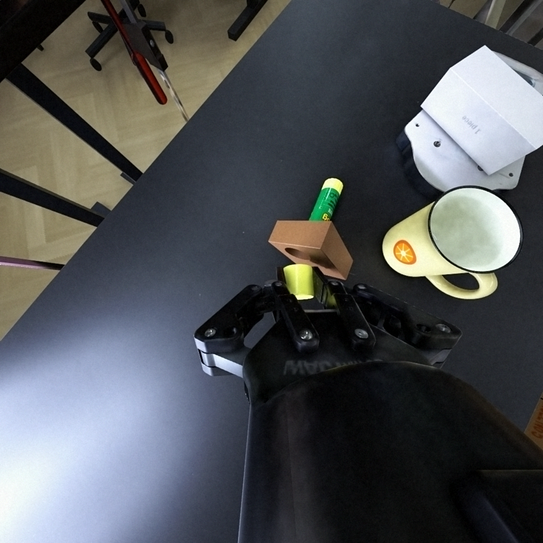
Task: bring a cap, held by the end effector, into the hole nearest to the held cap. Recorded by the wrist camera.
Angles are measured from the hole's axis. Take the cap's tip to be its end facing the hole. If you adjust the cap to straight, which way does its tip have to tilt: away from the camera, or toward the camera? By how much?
Toward the camera, 10 degrees
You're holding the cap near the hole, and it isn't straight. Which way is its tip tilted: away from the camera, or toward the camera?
away
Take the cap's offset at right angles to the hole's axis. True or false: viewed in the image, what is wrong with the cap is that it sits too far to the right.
True
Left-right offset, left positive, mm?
-6 mm
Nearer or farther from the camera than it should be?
nearer
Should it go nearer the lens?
No
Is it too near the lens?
Yes
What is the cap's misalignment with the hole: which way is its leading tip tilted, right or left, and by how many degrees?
Left, 23 degrees
